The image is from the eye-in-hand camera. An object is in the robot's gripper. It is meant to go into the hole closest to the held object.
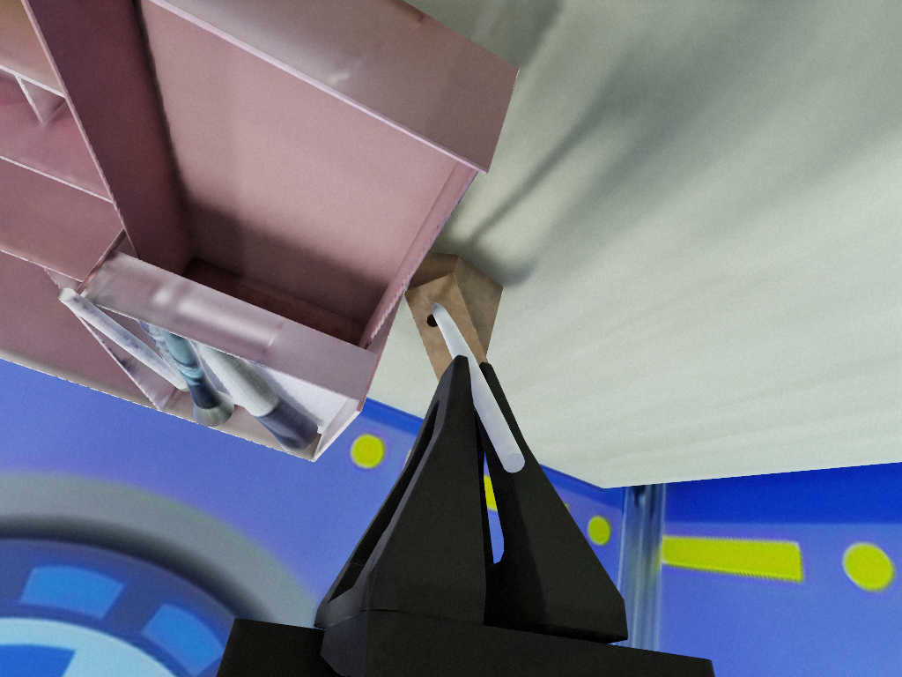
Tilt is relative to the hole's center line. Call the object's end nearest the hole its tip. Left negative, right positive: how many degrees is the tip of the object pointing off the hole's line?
-7°
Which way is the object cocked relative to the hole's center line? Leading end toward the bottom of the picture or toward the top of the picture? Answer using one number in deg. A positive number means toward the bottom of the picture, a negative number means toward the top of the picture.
-17
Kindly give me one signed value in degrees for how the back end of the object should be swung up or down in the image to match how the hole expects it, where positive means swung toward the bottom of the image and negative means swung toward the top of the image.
-17°
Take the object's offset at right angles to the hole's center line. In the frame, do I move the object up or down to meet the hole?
down
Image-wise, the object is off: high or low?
High
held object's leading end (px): (435,305)
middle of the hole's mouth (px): (433,320)
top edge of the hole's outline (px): (433,313)
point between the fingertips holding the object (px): (466,368)
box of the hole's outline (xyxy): [426, 313, 439, 326]
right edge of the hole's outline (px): (439,320)
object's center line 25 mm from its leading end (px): (442,318)
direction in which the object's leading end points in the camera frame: [-0.15, -0.30, 0.94]
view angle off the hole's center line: 2°
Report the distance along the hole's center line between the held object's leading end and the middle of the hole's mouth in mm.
Unclear when looking along the axis: roughly 0 to 17 mm. A side view would settle it.
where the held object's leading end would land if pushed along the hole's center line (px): (435,305)
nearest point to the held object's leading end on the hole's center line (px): (433,320)
